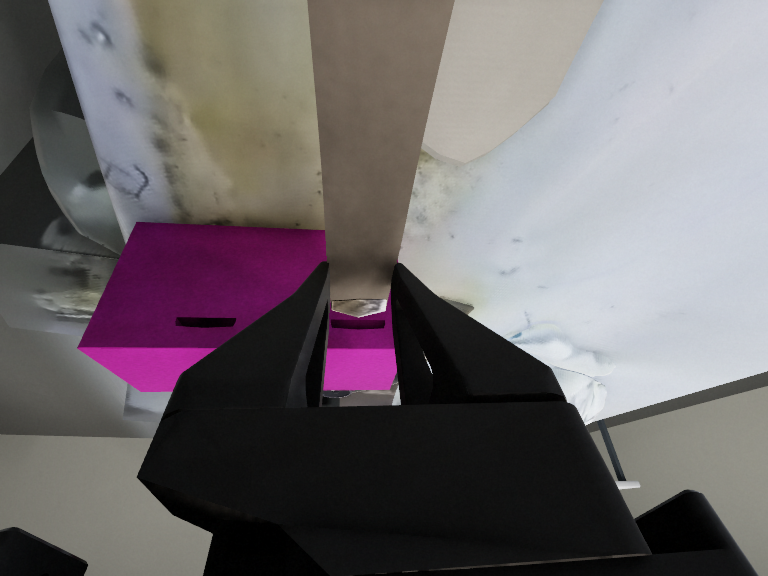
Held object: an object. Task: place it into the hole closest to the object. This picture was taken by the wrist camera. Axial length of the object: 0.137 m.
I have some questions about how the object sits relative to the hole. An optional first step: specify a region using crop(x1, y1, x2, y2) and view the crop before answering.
crop(220, 160, 490, 430)
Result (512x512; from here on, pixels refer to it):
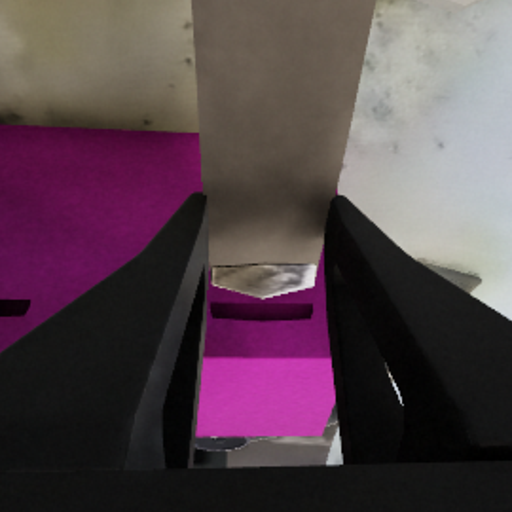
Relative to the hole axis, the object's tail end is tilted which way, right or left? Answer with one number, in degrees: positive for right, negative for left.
-0.9
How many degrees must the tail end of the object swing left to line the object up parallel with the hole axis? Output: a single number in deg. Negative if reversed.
-0.9
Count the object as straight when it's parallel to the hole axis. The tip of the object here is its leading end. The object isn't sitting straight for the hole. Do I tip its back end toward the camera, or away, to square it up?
Away
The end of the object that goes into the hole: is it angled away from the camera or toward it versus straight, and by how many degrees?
Away from the camera, 3.1°
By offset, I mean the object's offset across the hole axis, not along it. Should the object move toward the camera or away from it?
away
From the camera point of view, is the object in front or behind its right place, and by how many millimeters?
In front, 3 mm
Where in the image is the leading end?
(262, 295)
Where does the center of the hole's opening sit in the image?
(261, 312)
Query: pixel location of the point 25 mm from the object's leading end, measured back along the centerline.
(266, 243)
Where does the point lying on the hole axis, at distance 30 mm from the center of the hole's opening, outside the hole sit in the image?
(268, 250)
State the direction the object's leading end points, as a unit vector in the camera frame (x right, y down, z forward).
[-0.09, 0.51, 0.86]
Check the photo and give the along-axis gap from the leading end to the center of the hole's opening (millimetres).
14
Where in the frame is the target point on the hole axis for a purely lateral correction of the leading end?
(264, 285)
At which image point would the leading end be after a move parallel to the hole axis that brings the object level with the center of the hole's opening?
(259, 321)
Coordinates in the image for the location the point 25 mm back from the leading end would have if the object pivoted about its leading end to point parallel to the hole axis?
(268, 238)
